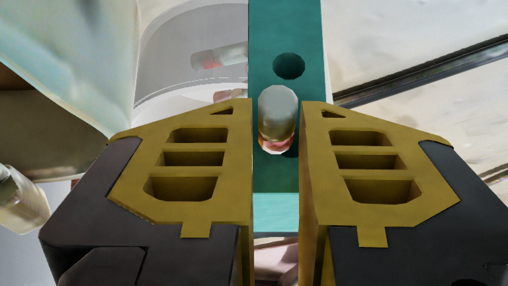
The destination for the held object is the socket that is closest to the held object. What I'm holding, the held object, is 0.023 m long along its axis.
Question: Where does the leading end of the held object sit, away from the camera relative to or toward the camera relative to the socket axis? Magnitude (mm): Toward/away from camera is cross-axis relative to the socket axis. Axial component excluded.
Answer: 4.5 mm toward

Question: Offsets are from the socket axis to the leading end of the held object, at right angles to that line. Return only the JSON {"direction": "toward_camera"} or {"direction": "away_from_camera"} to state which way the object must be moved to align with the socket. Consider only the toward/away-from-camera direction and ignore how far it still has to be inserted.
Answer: {"direction": "away_from_camera"}

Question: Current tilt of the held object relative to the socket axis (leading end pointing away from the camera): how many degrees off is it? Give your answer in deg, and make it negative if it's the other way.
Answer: 6.6

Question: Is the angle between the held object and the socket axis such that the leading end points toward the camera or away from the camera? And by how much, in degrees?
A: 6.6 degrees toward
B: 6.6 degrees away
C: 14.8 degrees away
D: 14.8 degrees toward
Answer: B

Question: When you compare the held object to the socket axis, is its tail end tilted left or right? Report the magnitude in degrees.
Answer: 0.5 degrees right

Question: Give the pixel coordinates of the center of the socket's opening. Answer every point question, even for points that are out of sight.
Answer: [290, 142]

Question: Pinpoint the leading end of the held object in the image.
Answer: [275, 139]

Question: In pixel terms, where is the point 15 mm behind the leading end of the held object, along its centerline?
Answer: [277, 115]

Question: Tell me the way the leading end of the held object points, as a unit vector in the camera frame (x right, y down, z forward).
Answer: [0.01, 0.33, 0.94]

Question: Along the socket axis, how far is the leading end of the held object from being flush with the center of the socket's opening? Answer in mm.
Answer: 10.1 mm

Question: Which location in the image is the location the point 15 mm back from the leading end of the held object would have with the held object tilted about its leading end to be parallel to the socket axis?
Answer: [277, 108]

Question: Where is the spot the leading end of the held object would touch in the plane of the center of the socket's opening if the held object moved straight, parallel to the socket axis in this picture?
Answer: [274, 157]
